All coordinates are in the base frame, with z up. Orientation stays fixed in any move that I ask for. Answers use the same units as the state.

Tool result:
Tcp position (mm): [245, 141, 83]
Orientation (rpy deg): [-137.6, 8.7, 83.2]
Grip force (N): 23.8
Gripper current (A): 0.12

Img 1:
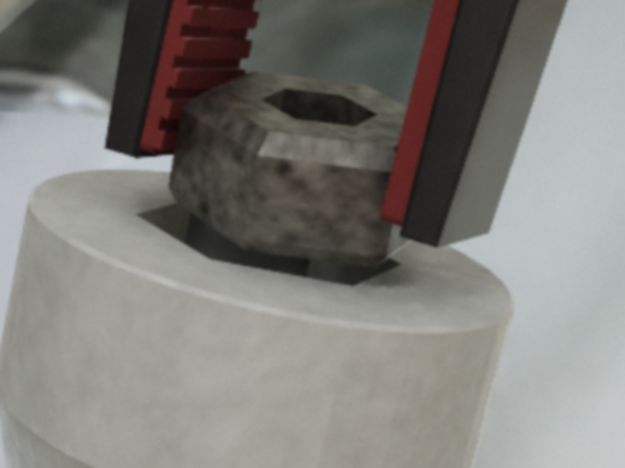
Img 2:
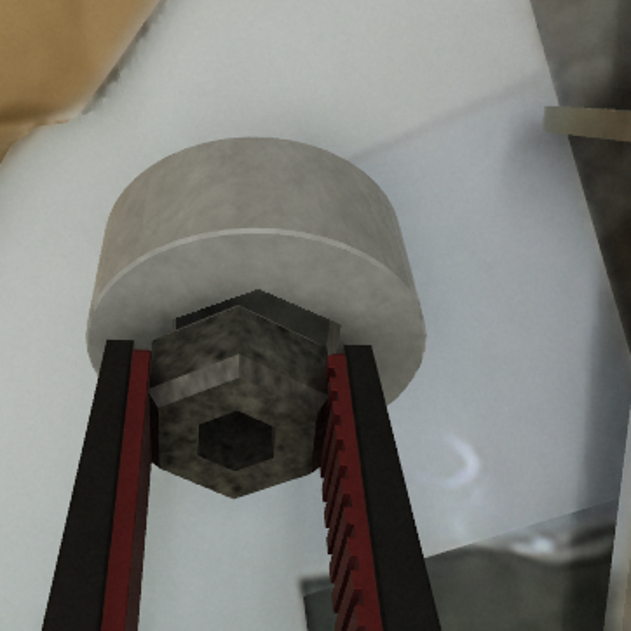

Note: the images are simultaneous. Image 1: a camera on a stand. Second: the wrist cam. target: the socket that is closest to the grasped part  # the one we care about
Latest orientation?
[-137.6, 8.7, 83.2]
